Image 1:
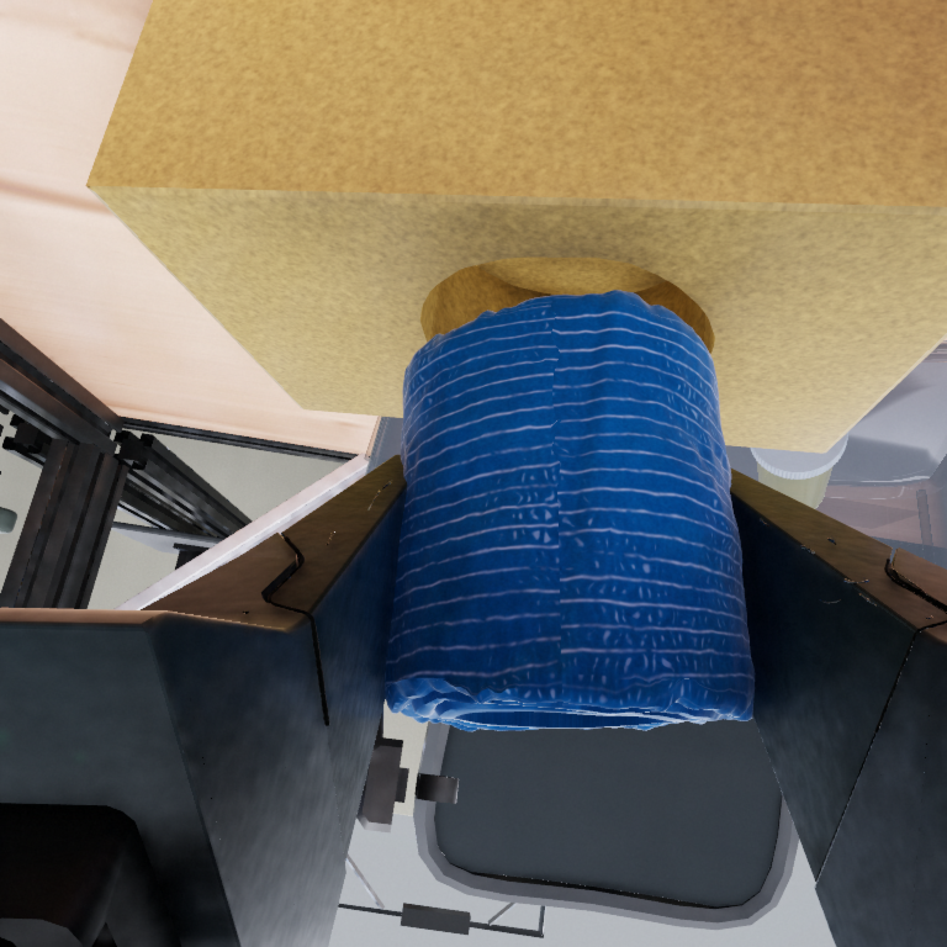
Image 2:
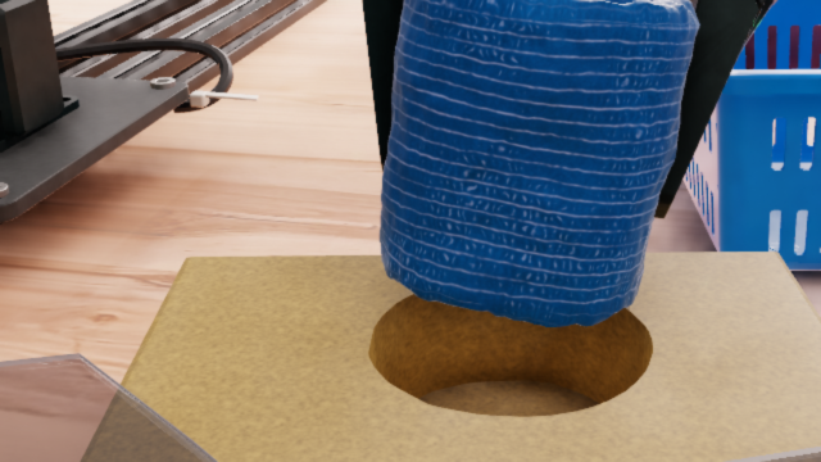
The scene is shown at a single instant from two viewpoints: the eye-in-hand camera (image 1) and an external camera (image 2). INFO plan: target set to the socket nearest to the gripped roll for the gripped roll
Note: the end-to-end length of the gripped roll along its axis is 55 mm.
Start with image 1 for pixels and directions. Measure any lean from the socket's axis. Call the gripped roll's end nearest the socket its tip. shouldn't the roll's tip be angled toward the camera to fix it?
yes

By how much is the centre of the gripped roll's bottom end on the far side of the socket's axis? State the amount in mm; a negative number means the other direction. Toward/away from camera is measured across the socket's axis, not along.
-6
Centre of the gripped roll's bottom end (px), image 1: (554, 372)
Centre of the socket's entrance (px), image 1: (560, 340)
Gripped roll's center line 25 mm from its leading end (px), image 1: (557, 515)
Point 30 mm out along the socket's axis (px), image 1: (541, 502)
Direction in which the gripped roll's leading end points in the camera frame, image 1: [0.03, -0.92, 0.39]
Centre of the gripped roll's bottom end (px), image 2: (507, 277)
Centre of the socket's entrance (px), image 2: (508, 337)
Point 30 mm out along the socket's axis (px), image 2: (510, 185)
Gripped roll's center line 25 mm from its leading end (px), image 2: (526, 147)
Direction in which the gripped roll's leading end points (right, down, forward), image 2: [-0.11, 0.94, 0.32]
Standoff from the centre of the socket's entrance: 9 mm
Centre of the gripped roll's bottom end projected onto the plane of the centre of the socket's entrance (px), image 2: (507, 321)
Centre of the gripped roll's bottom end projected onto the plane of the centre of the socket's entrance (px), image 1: (560, 323)
